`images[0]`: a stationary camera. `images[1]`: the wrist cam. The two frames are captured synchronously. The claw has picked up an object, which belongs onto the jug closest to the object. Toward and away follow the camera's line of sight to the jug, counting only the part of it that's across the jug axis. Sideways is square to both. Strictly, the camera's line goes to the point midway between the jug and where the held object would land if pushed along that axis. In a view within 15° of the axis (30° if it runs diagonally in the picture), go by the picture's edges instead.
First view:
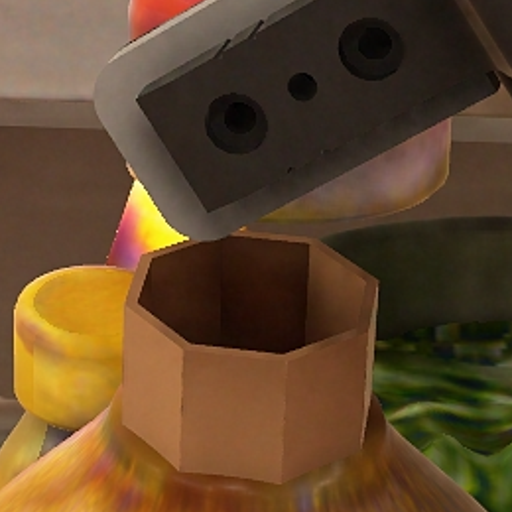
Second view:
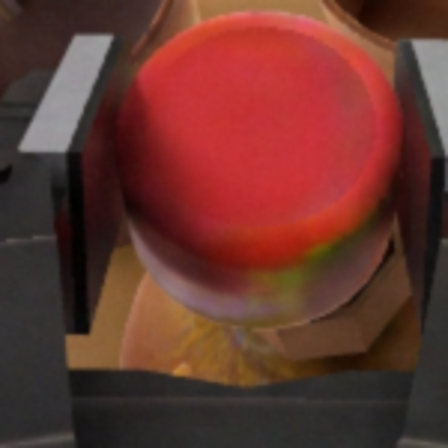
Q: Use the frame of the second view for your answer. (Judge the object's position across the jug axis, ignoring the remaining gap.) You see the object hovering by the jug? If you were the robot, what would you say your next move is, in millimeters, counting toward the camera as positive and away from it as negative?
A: -2.5 mm
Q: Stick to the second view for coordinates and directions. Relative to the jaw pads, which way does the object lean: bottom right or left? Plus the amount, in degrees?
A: left, 0.1°
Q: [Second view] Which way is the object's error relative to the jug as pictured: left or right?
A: Left
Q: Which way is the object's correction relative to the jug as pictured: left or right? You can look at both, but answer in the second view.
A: Right
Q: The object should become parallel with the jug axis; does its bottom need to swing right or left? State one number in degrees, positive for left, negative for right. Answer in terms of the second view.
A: -10.2
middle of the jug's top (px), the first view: (252, 291)
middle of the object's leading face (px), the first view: (285, 172)
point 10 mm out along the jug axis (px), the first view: (255, 216)
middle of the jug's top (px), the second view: (307, 229)
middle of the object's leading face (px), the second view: (261, 204)
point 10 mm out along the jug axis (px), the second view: (297, 201)
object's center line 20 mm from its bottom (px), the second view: (261, 129)
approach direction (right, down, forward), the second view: [0.14, 0.56, 0.81]
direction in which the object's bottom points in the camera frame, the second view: [-0.03, 0.61, 0.79]
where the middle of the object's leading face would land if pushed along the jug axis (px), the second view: (283, 255)
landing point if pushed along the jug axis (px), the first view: (279, 311)
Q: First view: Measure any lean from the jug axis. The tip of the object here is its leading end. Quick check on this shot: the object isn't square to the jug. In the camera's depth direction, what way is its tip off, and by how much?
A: Toward the camera, 10.2°
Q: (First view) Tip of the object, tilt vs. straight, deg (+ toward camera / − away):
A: 10.2°
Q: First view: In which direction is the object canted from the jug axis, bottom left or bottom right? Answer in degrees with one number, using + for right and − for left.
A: 0.7
